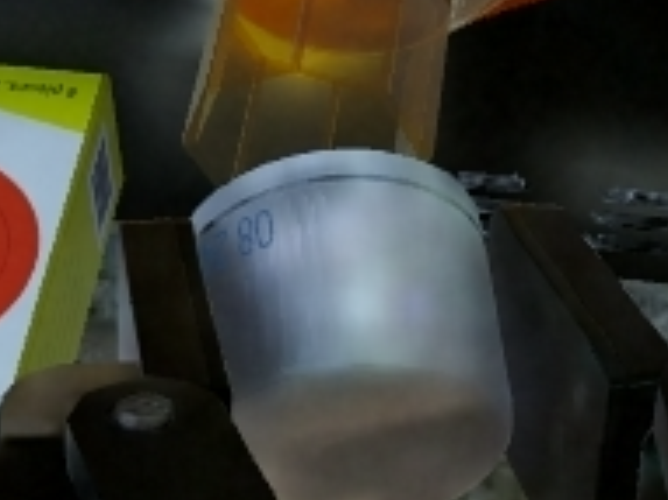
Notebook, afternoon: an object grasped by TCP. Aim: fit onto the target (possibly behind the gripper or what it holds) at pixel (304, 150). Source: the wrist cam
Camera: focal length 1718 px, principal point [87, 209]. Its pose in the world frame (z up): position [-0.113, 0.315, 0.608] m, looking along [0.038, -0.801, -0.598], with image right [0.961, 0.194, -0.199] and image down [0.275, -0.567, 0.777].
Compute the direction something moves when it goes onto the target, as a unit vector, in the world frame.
[0.00, 0.00, -1.00]
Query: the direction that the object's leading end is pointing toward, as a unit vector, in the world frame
[-0.20, -0.08, -0.98]
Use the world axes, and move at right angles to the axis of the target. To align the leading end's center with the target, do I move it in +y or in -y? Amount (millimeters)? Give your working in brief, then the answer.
Move right ≈ -3.9 mm, along [0.98, 0.21, 0.00]
Move away from the camera ≈ -5.4 mm, along [0.21, -0.98, 0.00]
y: -3.9 × 0.21 + -5.4 × -0.98 = 4.5 mm
Final answer: 4.5 mm +y
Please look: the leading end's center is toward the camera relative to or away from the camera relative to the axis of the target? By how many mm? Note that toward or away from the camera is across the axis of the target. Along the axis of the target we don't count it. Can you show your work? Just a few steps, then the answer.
Leading end at [327, 249], target at [304, 150]
Gap along the axis ≈ 7.9 mm
Pushed straight on, it lands at [336, 189]
Its miss has a component of 33.7 px away from the camera
Scale that way ≈ 6.18 px/mm
Offset = 33.7 / 6.18 = 5.5 mm
Final answer: 5.5 mm away
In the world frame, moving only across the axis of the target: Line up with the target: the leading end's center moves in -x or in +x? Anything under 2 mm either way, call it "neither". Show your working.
Move right ≈ -3.9 mm, along [0.98, 0.21, 0.00]
Move away from the camera ≈ -5.4 mm, along [0.21, -0.98, 0.00]
x: -3.9 × 0.98 + -5.4 × 0.21 = -5.0 mm
Final answer: -x
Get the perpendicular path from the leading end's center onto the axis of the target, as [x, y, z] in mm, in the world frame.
[-4.9, 4.5, 0.0]
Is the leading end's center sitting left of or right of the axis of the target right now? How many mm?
3.9 mm right
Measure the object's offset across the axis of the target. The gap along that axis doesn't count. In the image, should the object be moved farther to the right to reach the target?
No
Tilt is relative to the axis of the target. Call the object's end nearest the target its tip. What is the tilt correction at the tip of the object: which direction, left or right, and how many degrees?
Right, 12°
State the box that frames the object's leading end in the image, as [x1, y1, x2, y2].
[176, 149, 480, 336]
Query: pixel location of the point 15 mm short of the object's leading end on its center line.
[344, 371]
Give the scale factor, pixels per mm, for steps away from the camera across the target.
6.3
